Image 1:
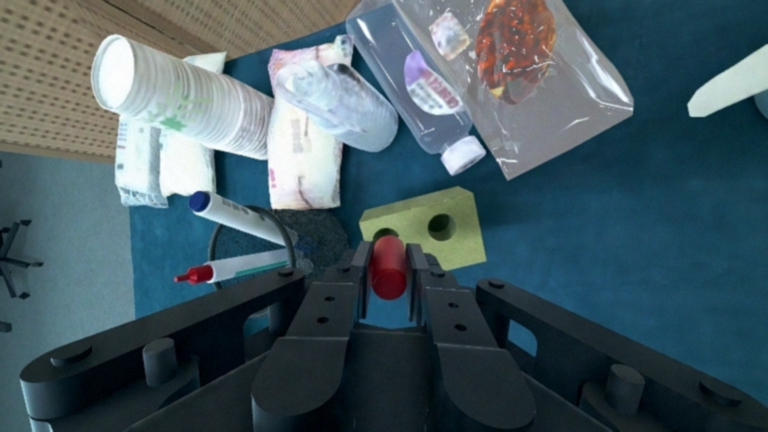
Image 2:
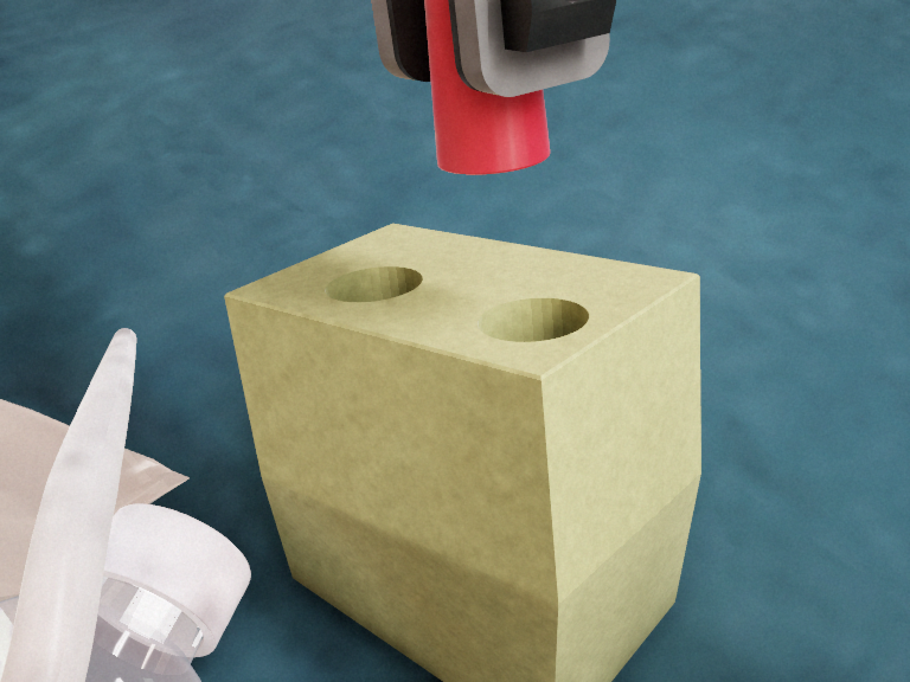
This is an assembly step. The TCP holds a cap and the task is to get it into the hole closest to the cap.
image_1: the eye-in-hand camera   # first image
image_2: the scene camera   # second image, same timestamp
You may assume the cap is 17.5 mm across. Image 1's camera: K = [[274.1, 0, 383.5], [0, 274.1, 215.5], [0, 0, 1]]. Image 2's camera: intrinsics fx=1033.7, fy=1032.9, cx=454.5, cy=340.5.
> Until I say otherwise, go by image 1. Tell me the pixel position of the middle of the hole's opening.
(386, 241)

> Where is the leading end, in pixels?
(389, 250)

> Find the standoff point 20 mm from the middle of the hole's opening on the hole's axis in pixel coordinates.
(385, 251)

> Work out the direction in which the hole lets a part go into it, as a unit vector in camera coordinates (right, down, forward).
[0.02, -0.21, 0.98]

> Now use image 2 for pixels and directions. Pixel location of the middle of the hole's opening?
(533, 318)

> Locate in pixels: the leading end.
(493, 159)

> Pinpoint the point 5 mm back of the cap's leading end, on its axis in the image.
(490, 127)

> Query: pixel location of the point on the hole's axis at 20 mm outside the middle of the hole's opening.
(523, 202)

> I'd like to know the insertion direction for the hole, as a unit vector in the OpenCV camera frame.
[0.10, 0.91, 0.40]

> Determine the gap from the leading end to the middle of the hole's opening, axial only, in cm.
2.7 cm

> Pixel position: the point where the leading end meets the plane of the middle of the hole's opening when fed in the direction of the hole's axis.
(508, 321)

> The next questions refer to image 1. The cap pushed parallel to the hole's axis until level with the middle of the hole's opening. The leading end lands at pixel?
(389, 236)

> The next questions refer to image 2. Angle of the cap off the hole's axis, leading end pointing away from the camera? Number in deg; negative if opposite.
0

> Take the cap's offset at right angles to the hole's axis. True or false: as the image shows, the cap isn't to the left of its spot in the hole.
False

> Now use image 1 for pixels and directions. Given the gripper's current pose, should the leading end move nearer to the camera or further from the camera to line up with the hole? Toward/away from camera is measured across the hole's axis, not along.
further

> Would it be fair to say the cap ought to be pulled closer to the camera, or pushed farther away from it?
pushed

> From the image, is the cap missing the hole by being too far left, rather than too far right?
No

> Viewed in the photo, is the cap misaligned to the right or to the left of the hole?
Right
